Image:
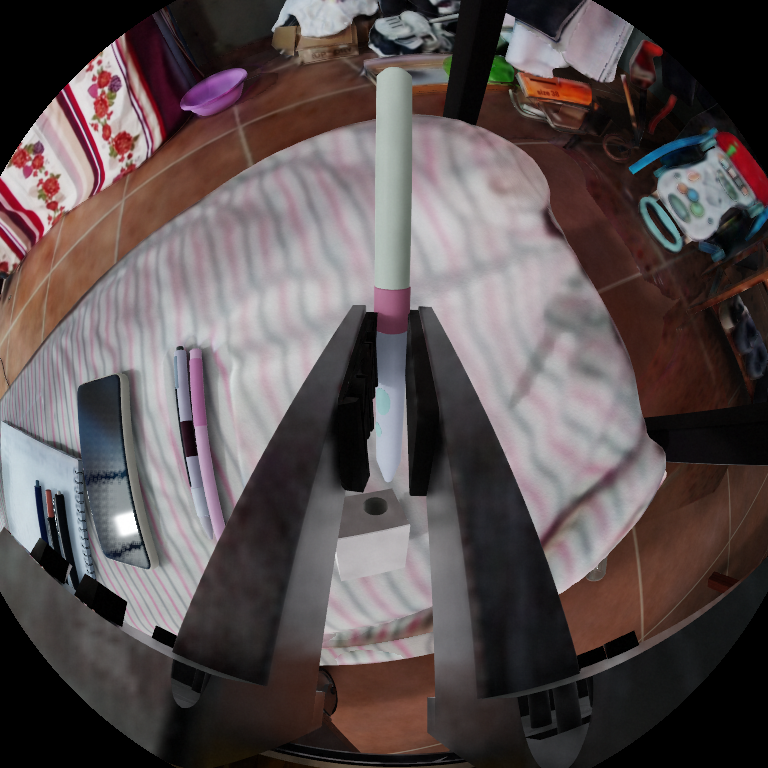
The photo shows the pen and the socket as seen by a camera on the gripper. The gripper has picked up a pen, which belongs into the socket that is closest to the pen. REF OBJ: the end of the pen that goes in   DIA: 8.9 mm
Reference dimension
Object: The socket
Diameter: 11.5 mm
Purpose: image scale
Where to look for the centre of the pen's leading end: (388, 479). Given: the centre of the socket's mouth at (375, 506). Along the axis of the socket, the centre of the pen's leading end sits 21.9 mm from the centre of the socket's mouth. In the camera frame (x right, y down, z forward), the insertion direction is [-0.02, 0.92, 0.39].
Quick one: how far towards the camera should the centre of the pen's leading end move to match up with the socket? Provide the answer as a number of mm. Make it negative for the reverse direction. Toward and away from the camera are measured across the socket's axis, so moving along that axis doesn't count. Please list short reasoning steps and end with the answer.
Leading end at (388, 479), socket at (375, 506)
Gap along the axis ≈ 21.9 mm
Pushed straight in, it lands at (386, 516)
Its miss has a component of 9.9 px towards the camera
Scale that way ≈ 1.61 px/mm
Offset = 9.9 / 1.61 = 6.1 mm
Answer: -6.1
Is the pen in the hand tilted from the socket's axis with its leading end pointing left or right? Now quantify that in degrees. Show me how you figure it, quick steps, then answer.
Leading end at (388, 479)
50 mm back along its center line: (390, 366)
If it were straight, that would be at (392, 356)
The difference has a component of 2.0 px left
At about 3.31 px/mm, that's 2.0 / 3.31 = 0.6 mm
Its tail end leans asin(0.6 / 50) = 1° that way, so its leading end points right
Answer: Right, 1°
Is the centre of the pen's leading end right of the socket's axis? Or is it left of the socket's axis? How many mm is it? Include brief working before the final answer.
Leading end at (388, 479), socket at (375, 506)
Gap along the axis ≈ 21.9 mm
Pushed straight in, it lands at (386, 516)
Its miss has a component of 11.5 px right
Scale that way ≈ 2.26 px/mm
Offset = 11.5 / 2.26 = 5.1 mm
Answer: Right, 5.1 mm
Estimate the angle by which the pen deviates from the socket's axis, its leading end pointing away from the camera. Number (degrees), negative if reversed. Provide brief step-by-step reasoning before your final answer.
Leading end at (388, 479)
50 mm back along its center line: (390, 366)
If it were straight, that would be at (392, 356)
The difference has a component of 8.4 px towards the camera
At about 1.06 px/mm, that's 8.4 / 1.06 = 7.9 mm
Its tail end leans asin(7.9 / 50) = 9° that way, so its leading end points away from the camera
Answer: 9
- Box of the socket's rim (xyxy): [362, 497, 388, 515]
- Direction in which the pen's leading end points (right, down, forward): [-0.01, 0.85, 0.53]
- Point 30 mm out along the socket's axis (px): (375, 453)
